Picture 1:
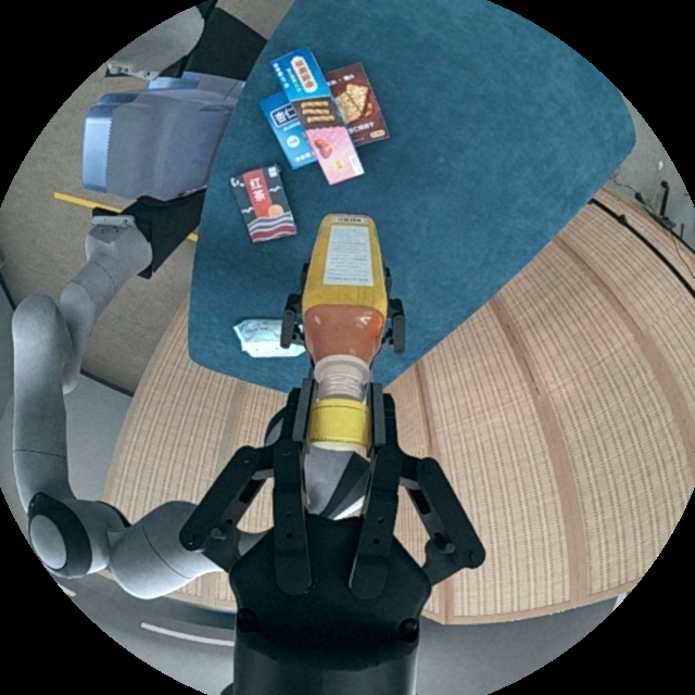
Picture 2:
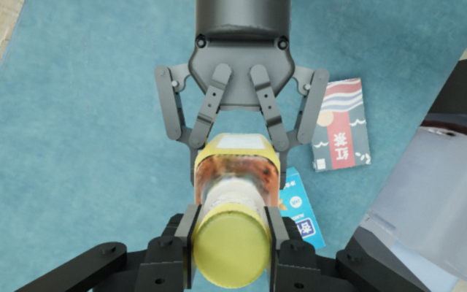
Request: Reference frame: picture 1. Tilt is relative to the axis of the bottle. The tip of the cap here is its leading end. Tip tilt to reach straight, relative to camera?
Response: 8° away from the camera.
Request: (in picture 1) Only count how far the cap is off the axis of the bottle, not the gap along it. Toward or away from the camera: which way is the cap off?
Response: Toward the camera
